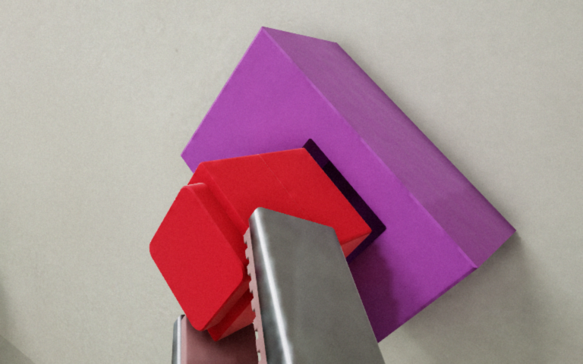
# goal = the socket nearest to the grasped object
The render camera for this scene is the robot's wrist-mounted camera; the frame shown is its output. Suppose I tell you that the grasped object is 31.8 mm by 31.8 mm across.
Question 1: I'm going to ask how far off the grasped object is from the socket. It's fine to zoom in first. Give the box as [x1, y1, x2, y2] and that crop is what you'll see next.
[120, 4, 480, 364]
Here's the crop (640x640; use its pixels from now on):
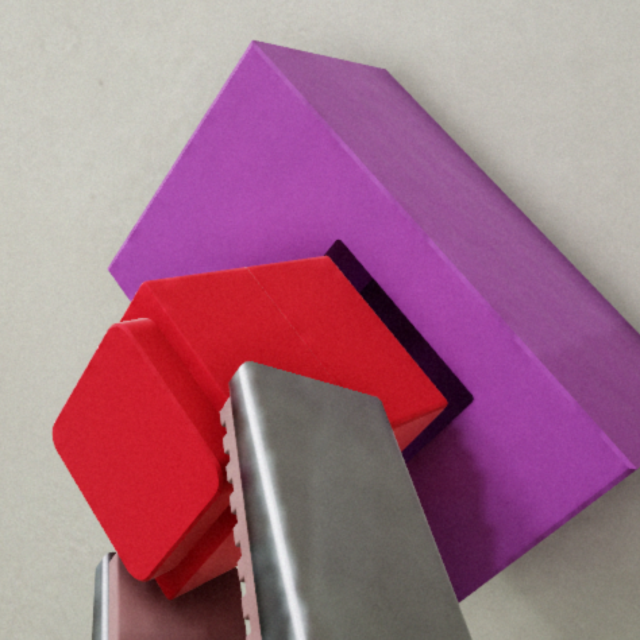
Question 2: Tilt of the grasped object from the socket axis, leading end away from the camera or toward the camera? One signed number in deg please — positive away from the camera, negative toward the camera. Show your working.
If it were straight, the grasped object would be seen about 36° from end-on
It's seen about 41° from end-on
Its rear end leans 41 - 36 = 5° away from the camera, so its leading end points toward the camera
Answer: -5
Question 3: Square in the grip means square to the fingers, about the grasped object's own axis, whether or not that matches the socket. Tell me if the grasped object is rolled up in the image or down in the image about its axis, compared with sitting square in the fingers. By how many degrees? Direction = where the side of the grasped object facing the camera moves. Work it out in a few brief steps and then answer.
Across its leading end, its midline runs from (280, 317) to (391, 462)
Square in the fingers, that would run from (279, 318) to (392, 461)
So it's rolled about 1° down in the image
Answer: Down, 1°
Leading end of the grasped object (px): (333, 387)
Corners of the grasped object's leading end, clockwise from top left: (327, 253), (450, 403), (339, 514), (238, 373)
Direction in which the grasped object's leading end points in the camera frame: [0.64, -0.14, 0.75]
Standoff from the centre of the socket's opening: 2.9 mm
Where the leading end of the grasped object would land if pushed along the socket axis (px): (343, 383)
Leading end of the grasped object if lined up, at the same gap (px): (331, 385)
